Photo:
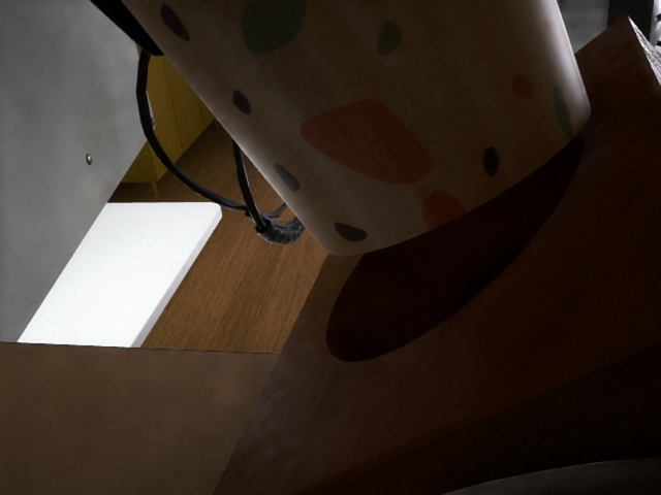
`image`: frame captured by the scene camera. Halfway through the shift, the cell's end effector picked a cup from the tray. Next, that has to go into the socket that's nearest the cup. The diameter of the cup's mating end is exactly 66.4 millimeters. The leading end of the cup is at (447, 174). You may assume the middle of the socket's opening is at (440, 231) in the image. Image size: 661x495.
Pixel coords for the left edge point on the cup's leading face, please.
(323, 247)
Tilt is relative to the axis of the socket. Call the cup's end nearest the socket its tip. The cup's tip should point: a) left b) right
b
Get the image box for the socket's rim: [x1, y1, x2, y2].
[326, 113, 584, 361]
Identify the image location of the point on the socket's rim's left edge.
(326, 339)
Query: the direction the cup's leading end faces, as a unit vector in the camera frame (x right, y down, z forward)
[0.52, 0.82, 0.24]
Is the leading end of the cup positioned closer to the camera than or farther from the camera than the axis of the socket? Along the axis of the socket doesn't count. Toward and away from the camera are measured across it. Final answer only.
Closer
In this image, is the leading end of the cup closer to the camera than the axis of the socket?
Yes
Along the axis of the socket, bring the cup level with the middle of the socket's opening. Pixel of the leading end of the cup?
(475, 203)
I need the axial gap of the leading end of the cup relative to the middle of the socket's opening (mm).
9
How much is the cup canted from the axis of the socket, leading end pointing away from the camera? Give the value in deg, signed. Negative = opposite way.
-1
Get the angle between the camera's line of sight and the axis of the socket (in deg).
71
